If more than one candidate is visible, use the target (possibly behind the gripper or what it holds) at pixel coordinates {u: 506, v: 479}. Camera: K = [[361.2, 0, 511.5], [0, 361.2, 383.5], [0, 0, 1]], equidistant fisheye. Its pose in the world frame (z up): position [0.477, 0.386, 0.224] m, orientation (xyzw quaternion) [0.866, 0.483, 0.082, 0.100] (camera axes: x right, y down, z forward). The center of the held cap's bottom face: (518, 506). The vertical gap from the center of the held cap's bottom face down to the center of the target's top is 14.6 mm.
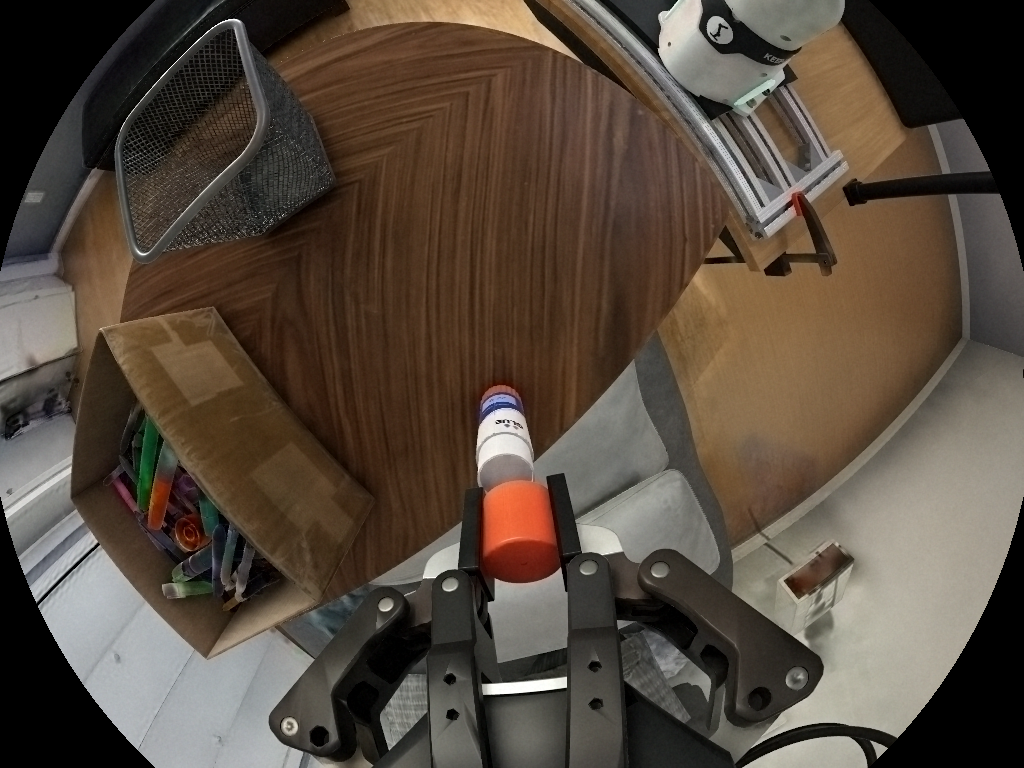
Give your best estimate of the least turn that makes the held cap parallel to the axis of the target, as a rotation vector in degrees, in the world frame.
[-6, -11, 0]
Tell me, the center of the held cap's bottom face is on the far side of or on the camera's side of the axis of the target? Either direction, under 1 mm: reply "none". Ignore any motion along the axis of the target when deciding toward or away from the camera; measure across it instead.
far side
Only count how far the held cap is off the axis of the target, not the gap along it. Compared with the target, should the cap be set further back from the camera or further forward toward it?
Further forward
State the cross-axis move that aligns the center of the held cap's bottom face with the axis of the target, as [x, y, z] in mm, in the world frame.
[-5.0, -1.6, 0.0]
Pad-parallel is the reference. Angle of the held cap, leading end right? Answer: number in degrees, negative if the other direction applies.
-0.9
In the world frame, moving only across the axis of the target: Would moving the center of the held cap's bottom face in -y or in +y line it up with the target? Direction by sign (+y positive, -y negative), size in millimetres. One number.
-1.6
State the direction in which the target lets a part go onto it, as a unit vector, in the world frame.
[0.00, 0.00, -1.00]
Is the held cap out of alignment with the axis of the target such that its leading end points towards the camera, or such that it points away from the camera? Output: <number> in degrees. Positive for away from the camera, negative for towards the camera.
-12.8
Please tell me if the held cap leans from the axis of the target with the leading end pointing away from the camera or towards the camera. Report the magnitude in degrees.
12.8 degrees towards
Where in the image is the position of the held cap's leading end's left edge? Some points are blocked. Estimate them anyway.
(482, 508)
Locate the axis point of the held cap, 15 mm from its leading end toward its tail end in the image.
(521, 537)
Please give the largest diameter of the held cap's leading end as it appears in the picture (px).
73
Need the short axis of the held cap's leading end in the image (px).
49
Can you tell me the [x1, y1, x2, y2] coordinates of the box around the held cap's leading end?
[482, 479, 554, 528]
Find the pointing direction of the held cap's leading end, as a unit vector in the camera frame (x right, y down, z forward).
[-0.05, -0.46, 0.89]
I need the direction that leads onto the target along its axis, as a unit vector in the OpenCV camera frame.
[-0.05, -0.25, 0.97]
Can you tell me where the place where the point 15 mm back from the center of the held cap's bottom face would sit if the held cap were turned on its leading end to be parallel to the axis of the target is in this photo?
(521, 530)
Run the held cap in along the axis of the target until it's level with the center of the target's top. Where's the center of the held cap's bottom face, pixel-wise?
(516, 486)
